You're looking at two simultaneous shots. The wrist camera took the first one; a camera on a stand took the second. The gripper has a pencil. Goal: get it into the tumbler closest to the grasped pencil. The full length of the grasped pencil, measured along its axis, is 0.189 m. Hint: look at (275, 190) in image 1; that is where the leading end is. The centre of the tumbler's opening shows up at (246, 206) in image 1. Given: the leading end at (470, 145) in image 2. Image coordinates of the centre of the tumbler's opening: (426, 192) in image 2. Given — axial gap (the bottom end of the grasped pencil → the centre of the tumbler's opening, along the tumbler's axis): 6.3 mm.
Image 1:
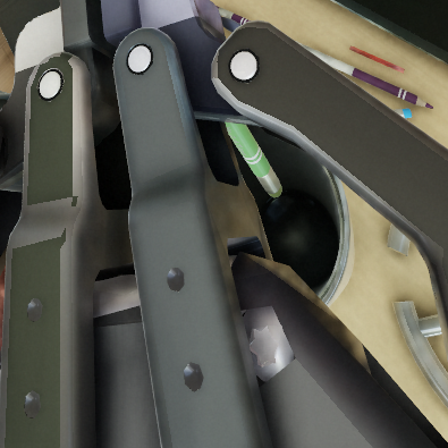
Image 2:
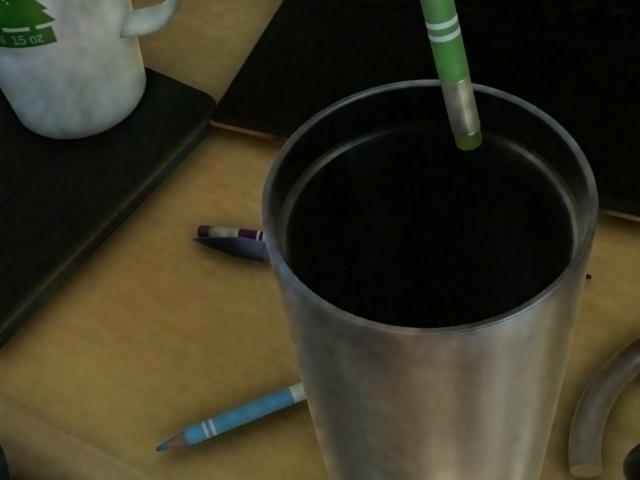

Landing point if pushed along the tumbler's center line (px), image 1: (277, 192)
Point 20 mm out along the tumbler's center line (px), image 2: (424, 133)
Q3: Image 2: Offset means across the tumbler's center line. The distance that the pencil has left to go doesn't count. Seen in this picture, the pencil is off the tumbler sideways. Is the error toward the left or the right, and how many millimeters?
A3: Toward the right, 10.2 mm
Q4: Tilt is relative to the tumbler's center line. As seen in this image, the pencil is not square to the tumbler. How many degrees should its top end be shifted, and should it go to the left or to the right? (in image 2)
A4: 11.4 degrees, to the right
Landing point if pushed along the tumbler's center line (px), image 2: (469, 163)
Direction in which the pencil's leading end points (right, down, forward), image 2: [0.28, 0.75, 0.60]
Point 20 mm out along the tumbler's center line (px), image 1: (236, 200)
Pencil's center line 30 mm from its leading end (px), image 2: (444, 33)
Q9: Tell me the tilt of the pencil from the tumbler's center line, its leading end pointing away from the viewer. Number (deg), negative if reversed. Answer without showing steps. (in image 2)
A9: -12.1
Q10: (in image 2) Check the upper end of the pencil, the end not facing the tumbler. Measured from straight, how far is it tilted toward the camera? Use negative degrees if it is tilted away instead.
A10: -12.1°
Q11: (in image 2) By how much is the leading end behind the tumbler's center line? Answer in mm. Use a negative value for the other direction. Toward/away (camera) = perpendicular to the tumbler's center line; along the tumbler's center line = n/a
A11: +9.4
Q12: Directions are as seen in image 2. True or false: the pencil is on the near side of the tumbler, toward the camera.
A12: False
